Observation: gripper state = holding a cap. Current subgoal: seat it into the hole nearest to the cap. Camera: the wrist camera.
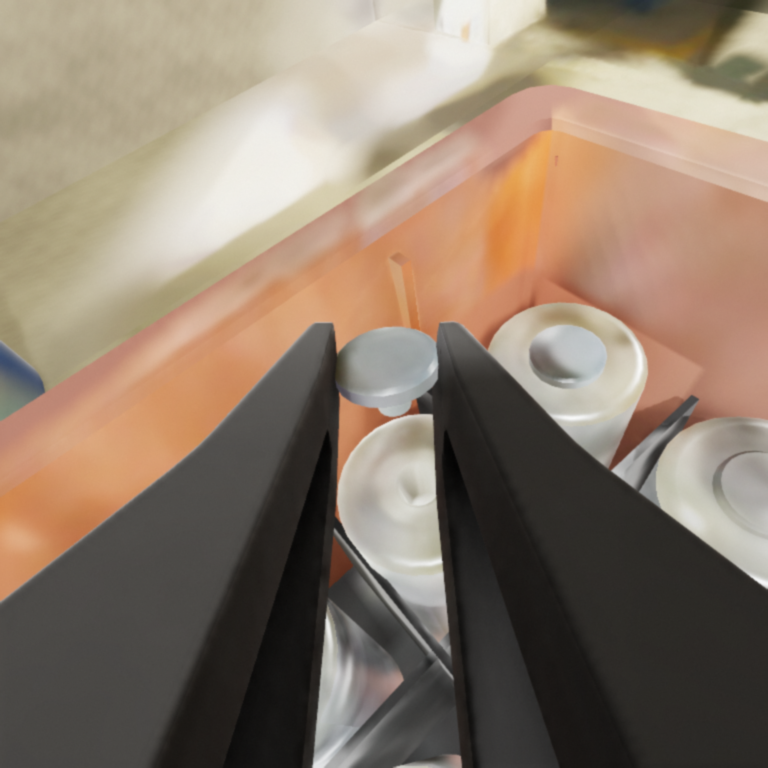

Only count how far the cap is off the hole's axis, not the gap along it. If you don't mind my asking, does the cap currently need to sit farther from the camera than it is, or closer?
closer

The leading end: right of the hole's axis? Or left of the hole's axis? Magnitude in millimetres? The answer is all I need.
0.3 mm left

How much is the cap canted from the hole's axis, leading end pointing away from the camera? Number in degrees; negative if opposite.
-13

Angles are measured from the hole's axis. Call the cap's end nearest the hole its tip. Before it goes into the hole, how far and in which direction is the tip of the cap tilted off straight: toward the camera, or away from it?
13° toward the camera
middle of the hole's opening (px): [418, 484]
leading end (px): [394, 404]
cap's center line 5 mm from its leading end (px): [389, 380]
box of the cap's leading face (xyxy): [377, 393, 411, 416]
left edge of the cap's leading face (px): [378, 408]
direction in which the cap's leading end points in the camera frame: [0.16, 0.75, 0.65]
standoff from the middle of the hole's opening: 26.4 mm
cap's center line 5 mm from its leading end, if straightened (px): [389, 386]
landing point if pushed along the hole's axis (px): [414, 476]
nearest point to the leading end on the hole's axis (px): [399, 413]
